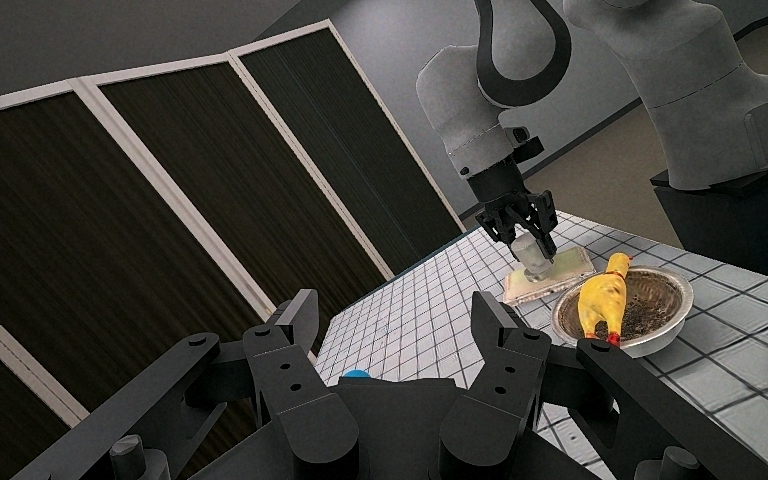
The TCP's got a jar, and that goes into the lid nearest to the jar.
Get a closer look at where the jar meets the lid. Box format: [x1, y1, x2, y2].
[500, 200, 600, 300]
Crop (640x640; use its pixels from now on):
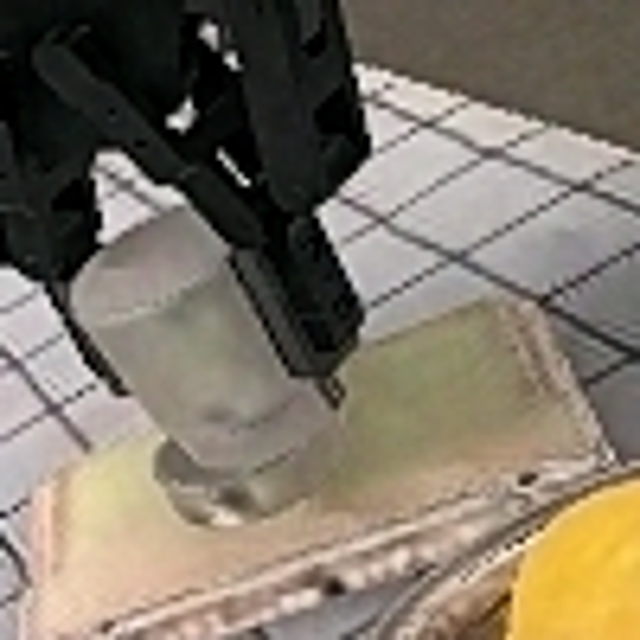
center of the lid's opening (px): (237, 434)
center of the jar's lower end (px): (265, 414)
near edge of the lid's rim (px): (257, 469)
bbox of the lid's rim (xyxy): [158, 385, 318, 485]
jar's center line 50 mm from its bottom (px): (160, 267)
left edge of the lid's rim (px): (160, 472)
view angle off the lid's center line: 63°
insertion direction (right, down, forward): [0.57, 0.80, 0.17]
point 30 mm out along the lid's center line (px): (180, 343)
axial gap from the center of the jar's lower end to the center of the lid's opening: 5.6 mm
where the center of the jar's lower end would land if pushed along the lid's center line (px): (275, 431)
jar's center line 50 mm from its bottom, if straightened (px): (168, 258)

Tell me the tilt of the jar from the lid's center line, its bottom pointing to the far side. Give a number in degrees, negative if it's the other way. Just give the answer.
3

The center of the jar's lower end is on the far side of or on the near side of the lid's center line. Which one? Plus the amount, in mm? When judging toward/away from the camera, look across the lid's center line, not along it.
Can't tell exactly from this view: somewhere between 17.0 mm to the near side and 2.0 mm to the near side. I'd look again from closer, or from another side.

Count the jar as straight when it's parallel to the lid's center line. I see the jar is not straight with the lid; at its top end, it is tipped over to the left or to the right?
It is tipped to the left.

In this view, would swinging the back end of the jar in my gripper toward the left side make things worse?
Yes
